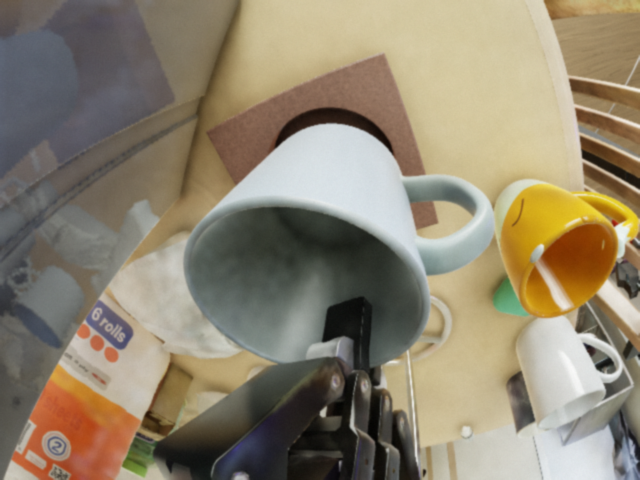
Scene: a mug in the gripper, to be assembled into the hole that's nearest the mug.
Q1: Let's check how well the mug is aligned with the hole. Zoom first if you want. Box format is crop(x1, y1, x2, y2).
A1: crop(190, 100, 500, 410)
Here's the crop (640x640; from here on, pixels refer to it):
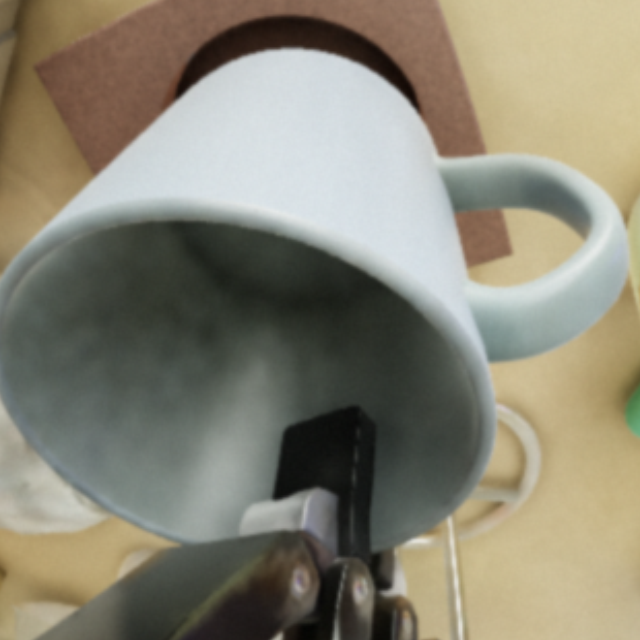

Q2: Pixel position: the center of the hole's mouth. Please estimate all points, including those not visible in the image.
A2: [291, 151]

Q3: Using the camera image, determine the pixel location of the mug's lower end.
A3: [298, 184]

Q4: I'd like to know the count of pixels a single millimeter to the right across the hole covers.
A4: 3.2

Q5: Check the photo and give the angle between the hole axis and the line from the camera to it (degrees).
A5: 21 degrees

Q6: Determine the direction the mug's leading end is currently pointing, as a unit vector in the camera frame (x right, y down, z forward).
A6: [0.18, -0.61, 0.77]

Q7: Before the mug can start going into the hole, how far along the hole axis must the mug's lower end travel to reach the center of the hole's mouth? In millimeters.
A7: 24.7 mm

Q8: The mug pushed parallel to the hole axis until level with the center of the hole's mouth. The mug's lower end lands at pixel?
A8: [303, 152]

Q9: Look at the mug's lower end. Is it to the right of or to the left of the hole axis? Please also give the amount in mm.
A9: Right, 3.9 mm

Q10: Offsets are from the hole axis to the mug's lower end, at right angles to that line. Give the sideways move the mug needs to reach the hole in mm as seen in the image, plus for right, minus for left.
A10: -3.9 mm

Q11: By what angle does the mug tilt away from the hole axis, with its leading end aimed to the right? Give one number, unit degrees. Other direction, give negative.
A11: 4

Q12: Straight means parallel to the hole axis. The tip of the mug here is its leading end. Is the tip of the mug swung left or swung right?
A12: It's swung right.

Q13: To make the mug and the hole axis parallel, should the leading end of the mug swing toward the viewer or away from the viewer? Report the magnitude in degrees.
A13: Away, 5 degrees

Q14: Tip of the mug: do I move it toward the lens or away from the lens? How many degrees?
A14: Away from the lens, 5°
